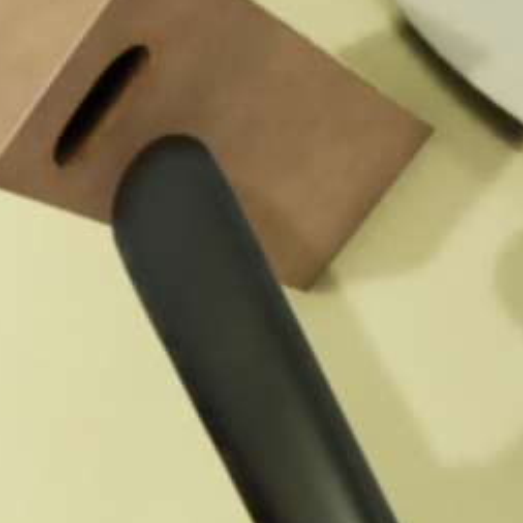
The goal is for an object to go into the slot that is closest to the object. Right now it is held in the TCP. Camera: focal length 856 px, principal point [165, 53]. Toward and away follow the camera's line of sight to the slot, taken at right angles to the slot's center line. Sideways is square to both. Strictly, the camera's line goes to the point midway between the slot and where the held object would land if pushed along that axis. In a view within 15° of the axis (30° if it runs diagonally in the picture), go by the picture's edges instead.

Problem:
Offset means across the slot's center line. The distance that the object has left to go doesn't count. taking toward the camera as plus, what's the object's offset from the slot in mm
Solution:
-1.8 mm

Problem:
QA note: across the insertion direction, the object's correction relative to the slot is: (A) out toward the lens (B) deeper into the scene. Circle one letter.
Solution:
A

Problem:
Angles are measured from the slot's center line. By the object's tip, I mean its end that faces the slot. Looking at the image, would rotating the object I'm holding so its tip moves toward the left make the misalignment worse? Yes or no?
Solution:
No

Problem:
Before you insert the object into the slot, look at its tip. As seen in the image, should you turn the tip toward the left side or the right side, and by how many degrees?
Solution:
The left side, 9 degrees
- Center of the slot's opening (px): [102, 107]
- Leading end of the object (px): [139, 154]
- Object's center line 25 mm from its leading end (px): [200, 273]
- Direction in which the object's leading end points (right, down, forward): [-0.35, -0.53, 0.77]
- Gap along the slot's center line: 11.8 mm
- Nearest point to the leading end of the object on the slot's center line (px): [136, 146]
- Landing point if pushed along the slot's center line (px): [105, 115]
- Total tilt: 9 degrees
